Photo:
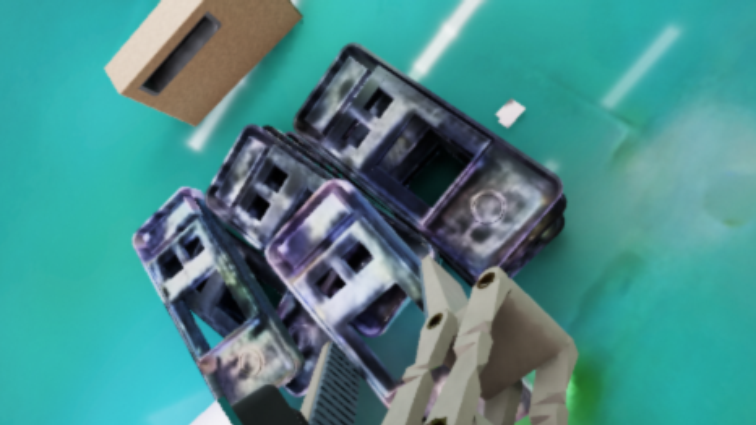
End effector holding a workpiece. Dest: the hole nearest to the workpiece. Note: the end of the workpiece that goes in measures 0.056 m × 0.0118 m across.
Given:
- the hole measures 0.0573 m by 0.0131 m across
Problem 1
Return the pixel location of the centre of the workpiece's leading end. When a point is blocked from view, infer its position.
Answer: (300, 213)
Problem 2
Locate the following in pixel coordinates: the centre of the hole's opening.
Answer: (180, 56)
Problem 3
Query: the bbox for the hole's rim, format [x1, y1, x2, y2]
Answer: [142, 15, 219, 93]
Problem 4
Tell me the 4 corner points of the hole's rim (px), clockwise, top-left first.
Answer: (204, 15), (219, 27), (158, 93), (142, 85)
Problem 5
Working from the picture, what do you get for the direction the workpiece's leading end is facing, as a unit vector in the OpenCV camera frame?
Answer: [-0.65, -0.74, 0.17]
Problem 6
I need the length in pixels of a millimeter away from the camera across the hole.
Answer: 1.3
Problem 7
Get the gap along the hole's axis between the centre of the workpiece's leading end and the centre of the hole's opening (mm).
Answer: 132.8 mm
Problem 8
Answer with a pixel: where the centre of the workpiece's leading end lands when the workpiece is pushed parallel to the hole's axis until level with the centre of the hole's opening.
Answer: (177, 33)
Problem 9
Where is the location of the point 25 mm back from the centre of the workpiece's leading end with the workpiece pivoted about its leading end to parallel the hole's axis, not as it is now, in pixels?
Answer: (328, 254)
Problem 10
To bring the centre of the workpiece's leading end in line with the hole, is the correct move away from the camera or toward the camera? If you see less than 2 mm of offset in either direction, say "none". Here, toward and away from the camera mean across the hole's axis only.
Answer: away
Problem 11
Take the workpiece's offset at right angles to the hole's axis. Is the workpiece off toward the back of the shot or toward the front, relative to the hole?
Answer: Toward the front
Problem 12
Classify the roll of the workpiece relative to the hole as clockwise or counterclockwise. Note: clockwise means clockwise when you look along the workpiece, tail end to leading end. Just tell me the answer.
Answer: counterclockwise
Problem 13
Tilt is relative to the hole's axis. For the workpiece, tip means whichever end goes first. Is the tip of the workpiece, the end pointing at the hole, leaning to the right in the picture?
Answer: No
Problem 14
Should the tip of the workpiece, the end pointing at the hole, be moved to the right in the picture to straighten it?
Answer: Yes
